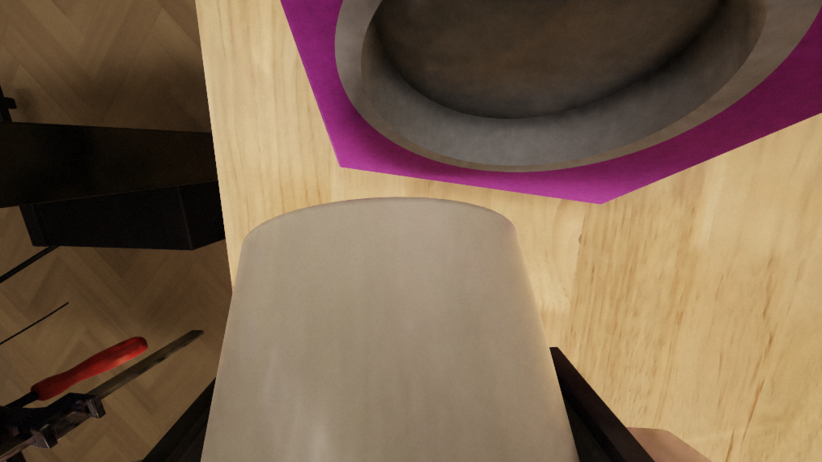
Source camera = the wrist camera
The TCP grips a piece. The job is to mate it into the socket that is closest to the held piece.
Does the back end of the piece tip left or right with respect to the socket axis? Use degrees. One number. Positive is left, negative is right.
-12
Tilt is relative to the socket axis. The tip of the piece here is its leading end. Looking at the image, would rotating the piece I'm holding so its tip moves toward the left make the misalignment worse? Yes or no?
Yes
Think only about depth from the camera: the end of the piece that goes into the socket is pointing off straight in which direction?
Away from the camera
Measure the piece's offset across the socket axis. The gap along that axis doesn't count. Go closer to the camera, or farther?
Closer.
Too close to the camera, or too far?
Too far.
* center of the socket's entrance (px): (522, 96)
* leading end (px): (384, 247)
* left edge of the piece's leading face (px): (261, 258)
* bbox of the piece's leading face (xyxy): [244, 193, 514, 272]
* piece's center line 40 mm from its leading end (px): (392, 412)
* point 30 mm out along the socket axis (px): (515, 225)
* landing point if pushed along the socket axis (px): (400, 131)
